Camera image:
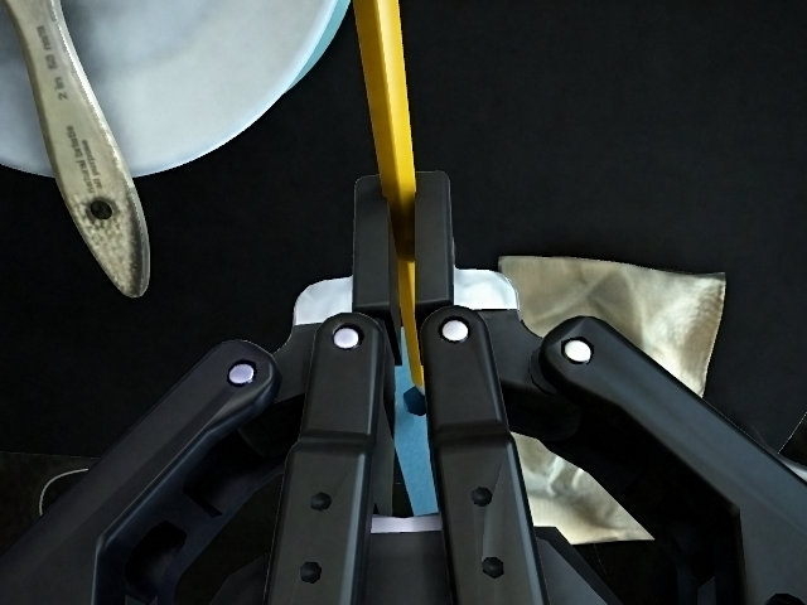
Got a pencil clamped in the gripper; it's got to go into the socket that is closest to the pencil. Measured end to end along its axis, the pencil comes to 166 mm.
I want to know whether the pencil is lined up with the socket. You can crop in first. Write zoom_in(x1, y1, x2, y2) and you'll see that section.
zoom_in(350, 350, 480, 480)
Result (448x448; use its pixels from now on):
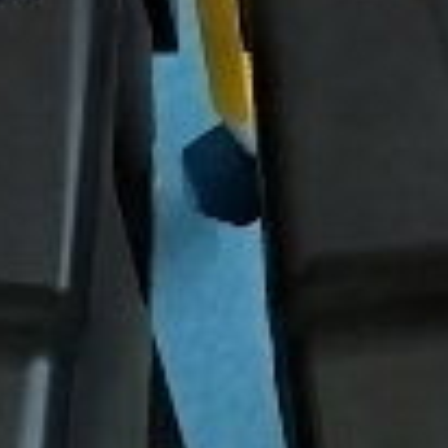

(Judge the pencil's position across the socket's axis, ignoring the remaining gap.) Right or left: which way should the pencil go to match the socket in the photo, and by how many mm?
Left, 2.1 mm

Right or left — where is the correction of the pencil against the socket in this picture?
Left

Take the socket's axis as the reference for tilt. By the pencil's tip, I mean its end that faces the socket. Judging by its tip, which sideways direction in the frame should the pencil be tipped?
Right
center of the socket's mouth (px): [237, 170]
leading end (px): [256, 157]
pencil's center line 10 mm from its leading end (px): [250, 108]
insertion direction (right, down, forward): [0.15, 0.58, 0.80]
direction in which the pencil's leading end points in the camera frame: [0.09, 0.59, 0.81]
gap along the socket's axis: 2.8 mm
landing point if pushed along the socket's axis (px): [259, 170]
